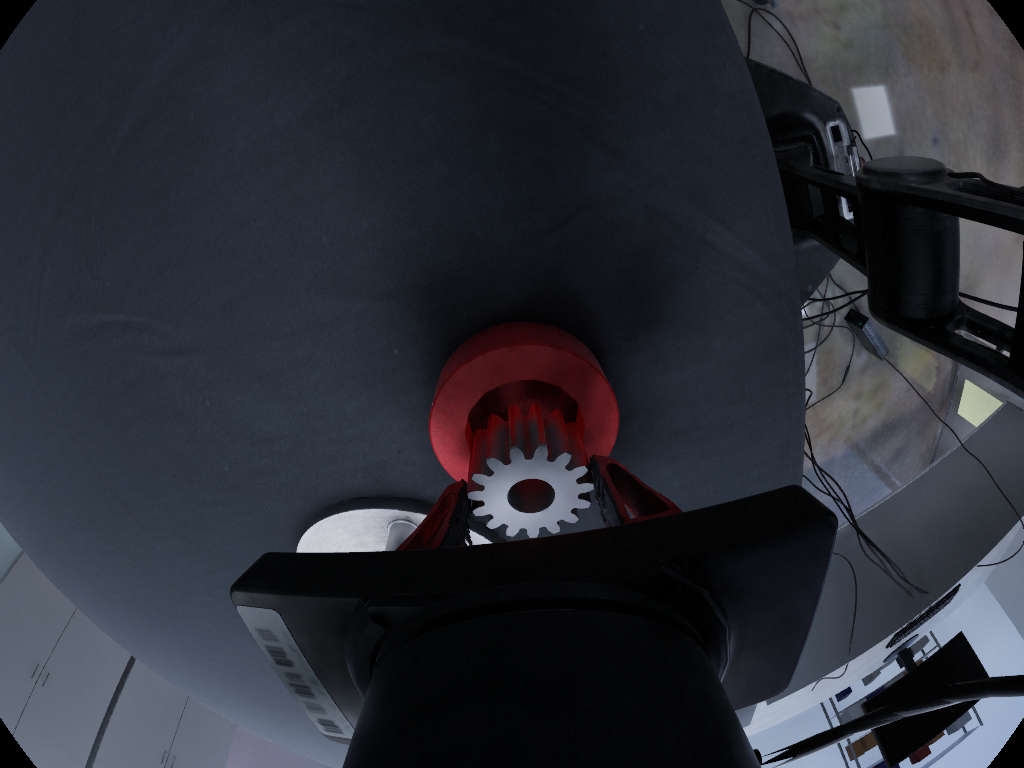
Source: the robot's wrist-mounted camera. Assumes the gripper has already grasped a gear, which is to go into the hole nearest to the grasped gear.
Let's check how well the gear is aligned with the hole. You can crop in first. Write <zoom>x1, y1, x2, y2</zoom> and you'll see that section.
<zoom>420, 360, 620, 560</zoom>
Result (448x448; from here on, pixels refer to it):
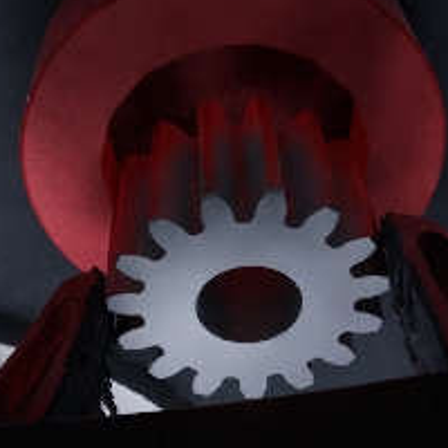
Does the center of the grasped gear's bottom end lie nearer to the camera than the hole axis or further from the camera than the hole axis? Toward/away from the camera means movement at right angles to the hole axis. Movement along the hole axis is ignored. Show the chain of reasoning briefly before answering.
Leading end at [240, 203], hole at [236, 164]
Gap along the axis ≈ 3.0 mm
Pushed straight in, it lands at [239, 193]
Its miss has a component of 28.9 px further from the camera
Scale that way ≈ 4.8 px/mm
Offset = 28.9 / 4.8 = 6.0 mm
So: Further
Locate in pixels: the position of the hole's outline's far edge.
[248, 266]
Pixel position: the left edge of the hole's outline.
[102, 179]
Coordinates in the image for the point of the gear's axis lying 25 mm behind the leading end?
[248, 304]
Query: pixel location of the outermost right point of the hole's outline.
[369, 147]
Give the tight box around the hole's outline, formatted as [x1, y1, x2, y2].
[100, 44, 368, 266]
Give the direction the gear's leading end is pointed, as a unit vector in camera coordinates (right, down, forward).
[-0.02, -0.47, 0.88]
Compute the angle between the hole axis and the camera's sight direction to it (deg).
35°
